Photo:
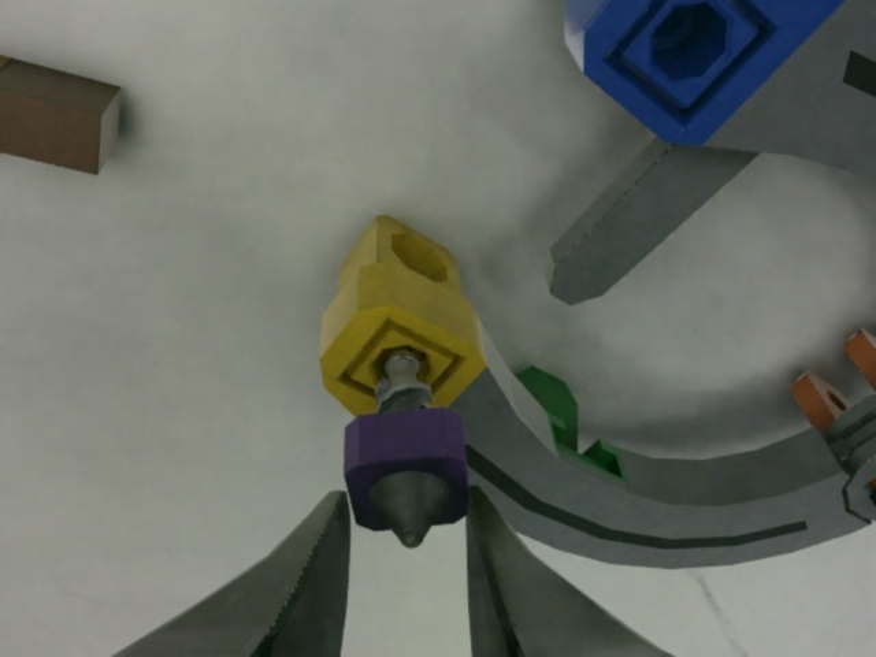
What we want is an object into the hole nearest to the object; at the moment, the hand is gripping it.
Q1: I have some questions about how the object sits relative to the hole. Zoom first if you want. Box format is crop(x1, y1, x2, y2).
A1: crop(310, 270, 520, 480)
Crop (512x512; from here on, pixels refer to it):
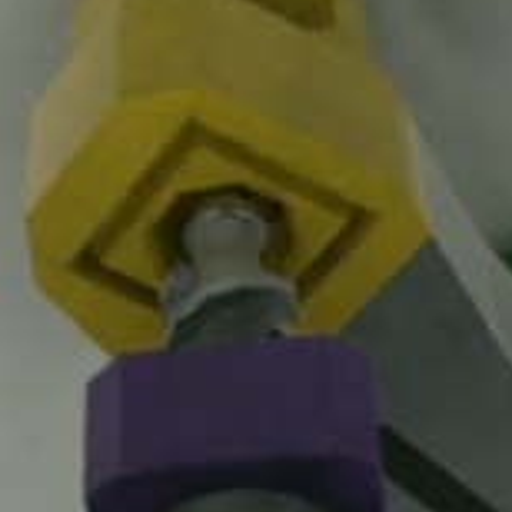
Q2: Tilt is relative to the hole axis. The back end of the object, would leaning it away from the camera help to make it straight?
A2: No
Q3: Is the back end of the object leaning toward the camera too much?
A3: No
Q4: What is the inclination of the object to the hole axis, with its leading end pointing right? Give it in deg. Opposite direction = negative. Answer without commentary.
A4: -1
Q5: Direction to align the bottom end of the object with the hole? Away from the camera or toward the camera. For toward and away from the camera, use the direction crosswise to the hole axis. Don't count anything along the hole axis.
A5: away
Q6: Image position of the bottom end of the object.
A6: [224, 214]
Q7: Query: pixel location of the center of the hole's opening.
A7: [224, 243]
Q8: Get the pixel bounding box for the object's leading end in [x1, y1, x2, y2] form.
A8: [188, 188, 261, 239]
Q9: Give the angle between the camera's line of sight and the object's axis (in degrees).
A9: 45
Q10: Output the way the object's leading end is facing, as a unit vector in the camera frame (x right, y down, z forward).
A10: [-0.07, -0.68, 0.73]
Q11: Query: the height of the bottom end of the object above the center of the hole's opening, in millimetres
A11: 1.2
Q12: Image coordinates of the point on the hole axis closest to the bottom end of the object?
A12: [225, 252]
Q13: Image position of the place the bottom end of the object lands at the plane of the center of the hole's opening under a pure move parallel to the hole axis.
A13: [224, 205]
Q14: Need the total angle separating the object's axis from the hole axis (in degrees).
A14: 5
